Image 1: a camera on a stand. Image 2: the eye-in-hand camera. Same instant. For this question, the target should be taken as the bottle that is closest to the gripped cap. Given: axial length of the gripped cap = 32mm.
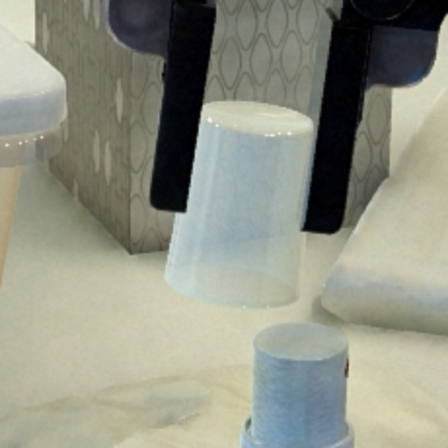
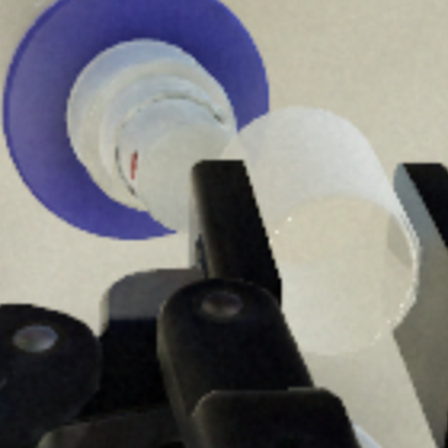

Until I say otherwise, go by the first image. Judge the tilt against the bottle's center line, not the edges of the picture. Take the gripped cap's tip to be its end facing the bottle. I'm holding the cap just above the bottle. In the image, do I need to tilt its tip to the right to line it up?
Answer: Yes
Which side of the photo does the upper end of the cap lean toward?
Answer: The right.
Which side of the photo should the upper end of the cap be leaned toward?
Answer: The left.
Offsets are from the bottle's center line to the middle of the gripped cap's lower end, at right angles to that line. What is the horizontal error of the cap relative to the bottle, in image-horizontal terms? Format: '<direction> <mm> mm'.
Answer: left 12.6 mm
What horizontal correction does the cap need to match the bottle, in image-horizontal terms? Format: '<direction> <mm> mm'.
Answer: right 12.6 mm
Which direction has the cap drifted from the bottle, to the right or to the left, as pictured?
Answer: It has drifted to the left.
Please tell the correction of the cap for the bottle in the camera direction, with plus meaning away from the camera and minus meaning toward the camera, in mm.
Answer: +1.3 mm
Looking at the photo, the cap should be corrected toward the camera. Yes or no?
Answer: No
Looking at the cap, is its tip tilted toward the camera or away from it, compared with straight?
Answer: toward
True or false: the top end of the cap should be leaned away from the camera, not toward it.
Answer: False
